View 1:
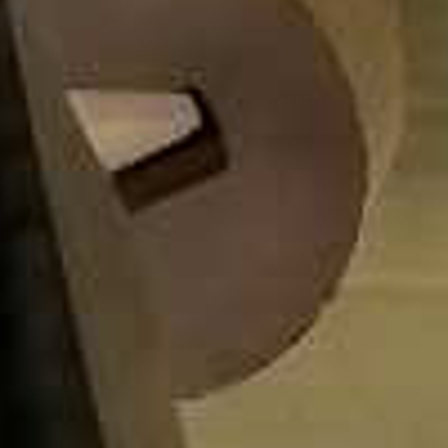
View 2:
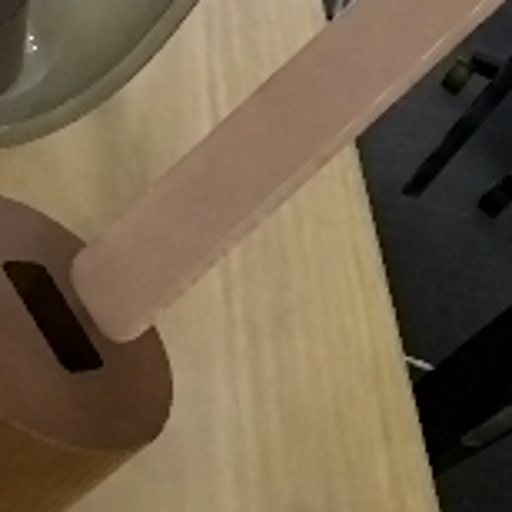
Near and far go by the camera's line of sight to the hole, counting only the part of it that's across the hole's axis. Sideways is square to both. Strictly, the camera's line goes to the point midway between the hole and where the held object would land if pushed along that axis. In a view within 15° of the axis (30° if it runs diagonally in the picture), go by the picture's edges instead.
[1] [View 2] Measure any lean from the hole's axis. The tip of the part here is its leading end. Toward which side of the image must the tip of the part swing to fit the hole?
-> Right
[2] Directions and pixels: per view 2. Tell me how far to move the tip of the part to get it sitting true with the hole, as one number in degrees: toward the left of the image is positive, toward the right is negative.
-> -5°
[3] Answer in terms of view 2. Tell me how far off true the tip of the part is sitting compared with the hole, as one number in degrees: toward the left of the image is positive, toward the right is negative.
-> 5°
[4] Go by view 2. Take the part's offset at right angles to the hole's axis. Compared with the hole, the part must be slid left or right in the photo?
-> Left
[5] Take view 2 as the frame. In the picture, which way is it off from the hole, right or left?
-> right
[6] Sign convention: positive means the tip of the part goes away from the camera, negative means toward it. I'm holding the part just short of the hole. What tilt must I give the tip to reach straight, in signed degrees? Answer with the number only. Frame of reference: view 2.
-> 8
